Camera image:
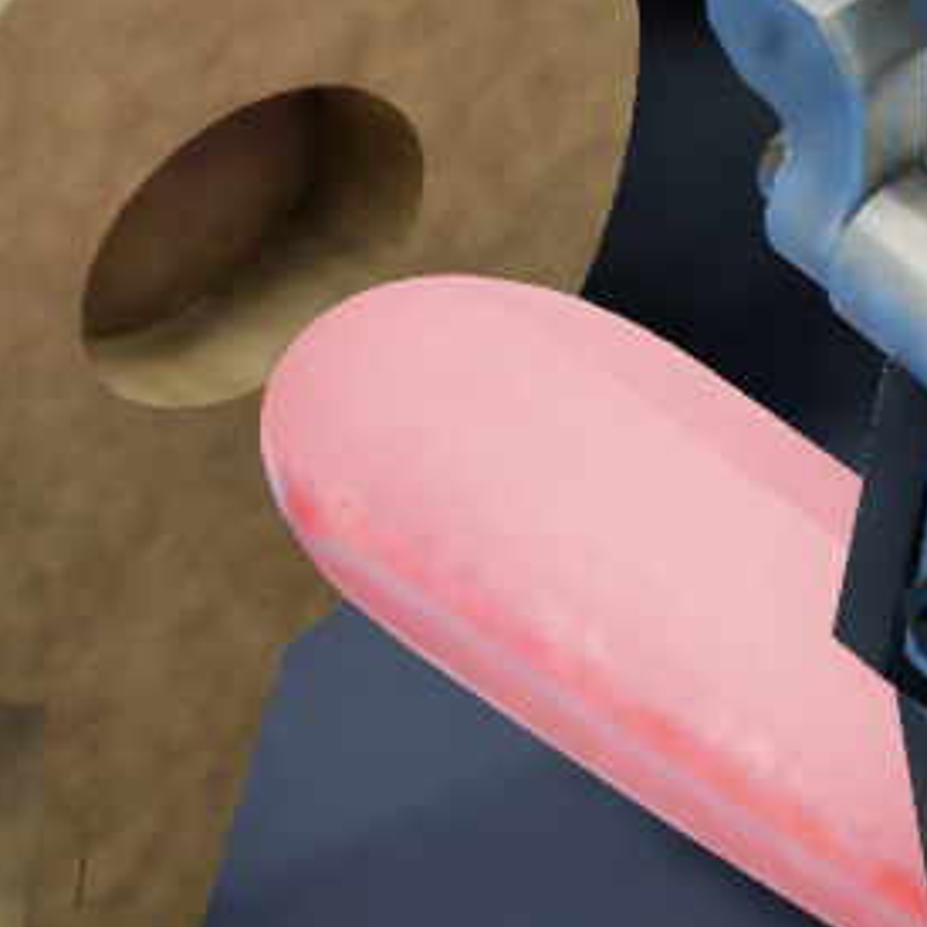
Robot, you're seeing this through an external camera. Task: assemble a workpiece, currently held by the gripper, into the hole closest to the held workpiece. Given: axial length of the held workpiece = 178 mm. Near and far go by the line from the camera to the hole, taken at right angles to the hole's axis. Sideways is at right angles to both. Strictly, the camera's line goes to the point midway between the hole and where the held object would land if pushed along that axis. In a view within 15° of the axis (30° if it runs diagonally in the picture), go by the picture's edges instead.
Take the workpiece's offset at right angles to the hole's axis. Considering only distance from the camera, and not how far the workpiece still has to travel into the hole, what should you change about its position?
Move it closer to the camera
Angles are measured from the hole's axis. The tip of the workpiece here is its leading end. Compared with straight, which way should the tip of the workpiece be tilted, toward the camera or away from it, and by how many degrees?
Toward the camera, 2°
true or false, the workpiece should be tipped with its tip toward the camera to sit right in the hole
true
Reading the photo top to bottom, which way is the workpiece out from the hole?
Toward the bottom
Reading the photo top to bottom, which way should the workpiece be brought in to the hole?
Toward the top
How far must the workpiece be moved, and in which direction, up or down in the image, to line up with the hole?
3 mm up
